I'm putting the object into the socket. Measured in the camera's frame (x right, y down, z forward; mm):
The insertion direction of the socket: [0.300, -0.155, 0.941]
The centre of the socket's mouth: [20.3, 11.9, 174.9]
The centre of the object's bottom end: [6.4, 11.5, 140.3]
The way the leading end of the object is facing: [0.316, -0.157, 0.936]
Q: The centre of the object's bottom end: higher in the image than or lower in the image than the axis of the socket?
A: Higher
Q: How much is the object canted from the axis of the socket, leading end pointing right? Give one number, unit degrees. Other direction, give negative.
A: 0.9
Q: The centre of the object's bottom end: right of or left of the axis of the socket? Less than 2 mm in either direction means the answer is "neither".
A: Left
